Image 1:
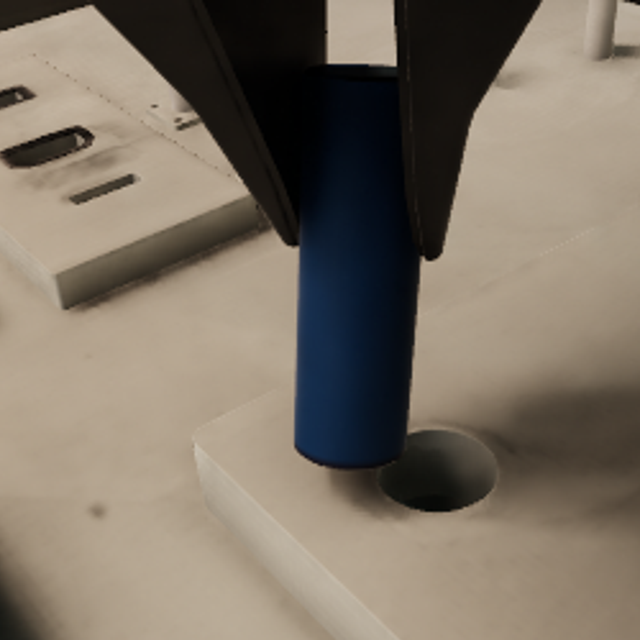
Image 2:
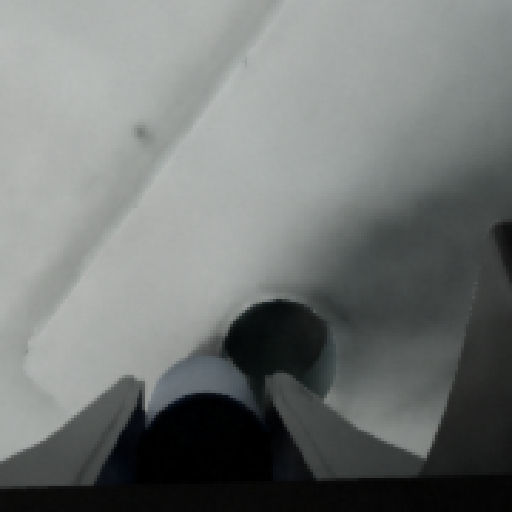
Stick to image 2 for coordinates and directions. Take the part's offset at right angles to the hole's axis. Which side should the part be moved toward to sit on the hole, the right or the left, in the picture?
right
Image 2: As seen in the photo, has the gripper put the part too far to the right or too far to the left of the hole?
It has put it too far to the left.
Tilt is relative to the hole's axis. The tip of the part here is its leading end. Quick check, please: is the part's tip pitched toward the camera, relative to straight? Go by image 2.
No
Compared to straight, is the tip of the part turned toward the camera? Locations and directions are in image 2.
No
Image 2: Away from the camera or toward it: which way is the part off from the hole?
away
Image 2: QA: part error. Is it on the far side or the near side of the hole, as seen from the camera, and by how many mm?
Far side, 4.3 mm
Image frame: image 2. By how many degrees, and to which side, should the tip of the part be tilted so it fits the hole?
2° to the right
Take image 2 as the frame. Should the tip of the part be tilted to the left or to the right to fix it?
The tip should be tilted to the right.
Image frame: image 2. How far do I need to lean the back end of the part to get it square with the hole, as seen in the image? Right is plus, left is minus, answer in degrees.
-2°
